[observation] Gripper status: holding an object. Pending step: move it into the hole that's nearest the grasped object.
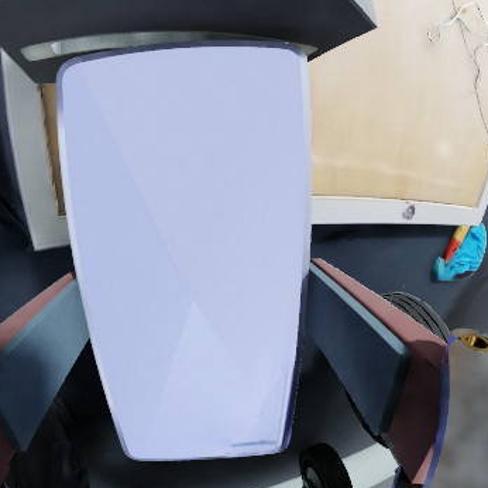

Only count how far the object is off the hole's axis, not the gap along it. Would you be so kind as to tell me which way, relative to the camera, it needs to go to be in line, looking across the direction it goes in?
Away from the camera

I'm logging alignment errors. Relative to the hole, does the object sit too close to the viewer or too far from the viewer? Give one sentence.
It sits too close to the viewer.

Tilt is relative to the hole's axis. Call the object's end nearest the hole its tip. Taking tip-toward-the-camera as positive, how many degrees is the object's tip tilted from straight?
2 degrees

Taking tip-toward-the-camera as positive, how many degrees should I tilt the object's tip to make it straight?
-2 degrees

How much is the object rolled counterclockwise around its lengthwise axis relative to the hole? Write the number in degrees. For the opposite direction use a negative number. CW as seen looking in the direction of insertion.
+12

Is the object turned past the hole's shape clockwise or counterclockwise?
counterclockwise
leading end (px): (179, 45)
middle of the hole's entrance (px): (176, 38)
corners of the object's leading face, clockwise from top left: (60, 59), (301, 42), (292, 51), (70, 66)
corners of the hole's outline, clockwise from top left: (49, 43), (294, 44), (281, 53), (56, 55)
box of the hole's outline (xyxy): [49, 43, 294, 55]
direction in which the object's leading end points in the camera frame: [-0.04, -0.91, -0.40]
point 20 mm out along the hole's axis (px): (178, 97)
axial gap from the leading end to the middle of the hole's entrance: 4.2 mm
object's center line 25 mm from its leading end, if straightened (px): (182, 124)
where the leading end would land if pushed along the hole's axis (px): (178, 33)
